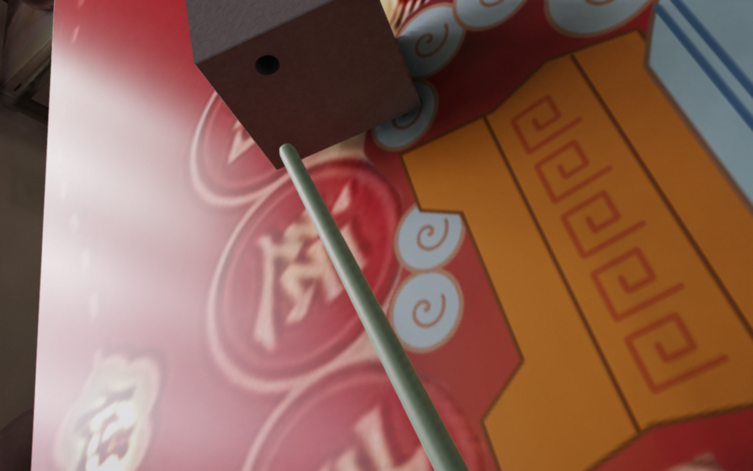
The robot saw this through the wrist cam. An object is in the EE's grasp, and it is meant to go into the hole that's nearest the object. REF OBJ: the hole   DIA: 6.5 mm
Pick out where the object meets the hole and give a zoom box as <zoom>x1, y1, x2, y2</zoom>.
<zoom>140, 0, 420, 280</zoom>
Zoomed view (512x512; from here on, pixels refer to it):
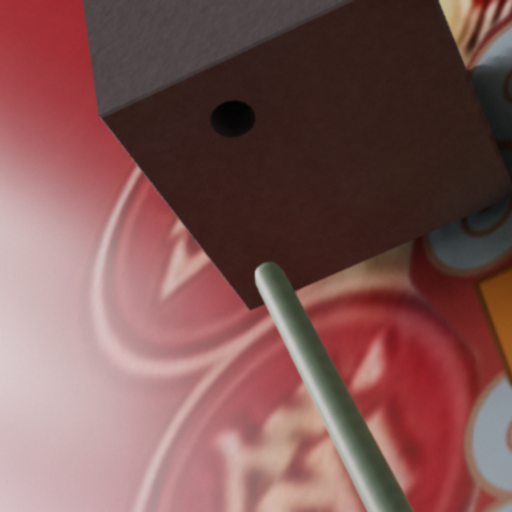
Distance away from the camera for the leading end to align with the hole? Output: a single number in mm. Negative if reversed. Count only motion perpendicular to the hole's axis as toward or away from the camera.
+4
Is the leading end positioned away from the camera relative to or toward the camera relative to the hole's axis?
Toward
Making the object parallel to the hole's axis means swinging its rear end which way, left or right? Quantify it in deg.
Left, 10 deg
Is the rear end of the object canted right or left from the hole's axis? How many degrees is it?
Right, 10 deg
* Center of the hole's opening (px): (232,119)
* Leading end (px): (265,268)
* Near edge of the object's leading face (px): (262,258)
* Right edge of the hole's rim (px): (255,114)
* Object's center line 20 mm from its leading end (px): (322,380)
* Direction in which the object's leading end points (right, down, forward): [-0.42, -0.73, 0.54]
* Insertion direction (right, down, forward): [-0.24, -0.79, 0.57]
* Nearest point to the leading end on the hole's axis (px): (272,286)
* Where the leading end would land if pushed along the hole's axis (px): (225,100)
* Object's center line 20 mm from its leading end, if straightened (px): (293,389)
